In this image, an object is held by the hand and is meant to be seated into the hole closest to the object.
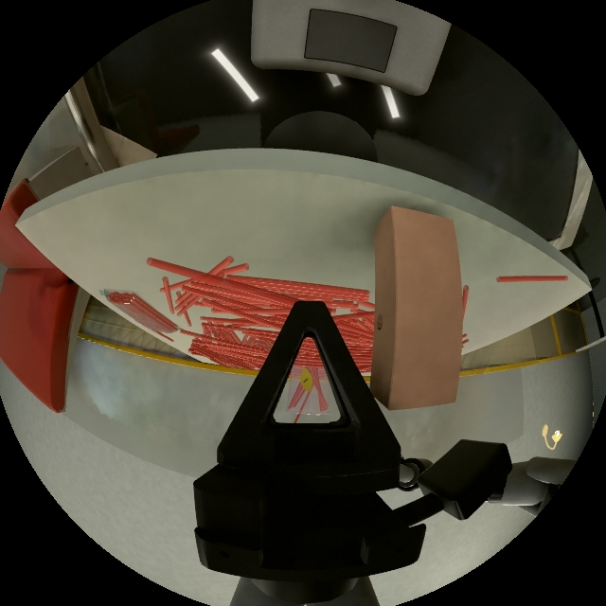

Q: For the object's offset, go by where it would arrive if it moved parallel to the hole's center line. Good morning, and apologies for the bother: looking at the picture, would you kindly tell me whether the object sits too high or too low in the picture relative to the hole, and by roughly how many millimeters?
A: Too high, by 3 mm
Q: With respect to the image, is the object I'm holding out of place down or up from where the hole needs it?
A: up
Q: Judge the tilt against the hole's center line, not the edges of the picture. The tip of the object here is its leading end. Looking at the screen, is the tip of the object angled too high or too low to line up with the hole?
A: Too low
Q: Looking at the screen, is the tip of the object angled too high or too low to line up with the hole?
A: Too low
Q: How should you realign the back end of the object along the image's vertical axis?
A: Tilt it down
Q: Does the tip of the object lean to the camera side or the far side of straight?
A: It leans to the camera side, by 5°.
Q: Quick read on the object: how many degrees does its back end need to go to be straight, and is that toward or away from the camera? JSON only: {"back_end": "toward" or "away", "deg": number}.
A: {"back_end": "toward", "deg": 5}
